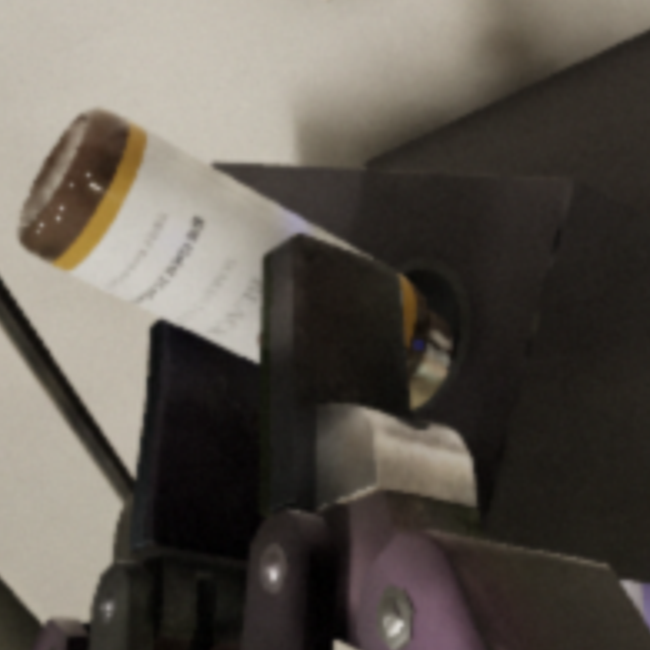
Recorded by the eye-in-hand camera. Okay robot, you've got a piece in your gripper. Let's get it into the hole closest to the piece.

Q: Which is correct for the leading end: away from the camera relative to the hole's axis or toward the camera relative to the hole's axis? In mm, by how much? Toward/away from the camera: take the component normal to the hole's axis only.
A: toward, 17 mm

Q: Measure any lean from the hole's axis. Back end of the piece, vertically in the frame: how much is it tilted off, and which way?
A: 8.6°, up

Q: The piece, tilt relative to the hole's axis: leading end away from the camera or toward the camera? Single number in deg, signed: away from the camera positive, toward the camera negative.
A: -4.8

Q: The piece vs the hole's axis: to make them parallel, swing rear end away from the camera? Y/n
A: no

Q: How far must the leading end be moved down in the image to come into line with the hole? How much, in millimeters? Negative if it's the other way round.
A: -4

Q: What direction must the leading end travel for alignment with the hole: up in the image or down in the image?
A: up
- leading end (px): (415, 361)
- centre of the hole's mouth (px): (410, 334)
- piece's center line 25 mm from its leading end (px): (305, 303)
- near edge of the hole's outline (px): (457, 348)
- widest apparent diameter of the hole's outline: 136 px
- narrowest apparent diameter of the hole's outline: 91 px
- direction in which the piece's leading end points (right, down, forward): [0.79, 0.47, 0.39]
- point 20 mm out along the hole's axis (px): (333, 309)
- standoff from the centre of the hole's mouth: 12 mm
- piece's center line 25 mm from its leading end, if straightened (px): (303, 327)
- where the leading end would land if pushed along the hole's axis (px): (462, 375)
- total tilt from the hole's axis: 9.8 degrees
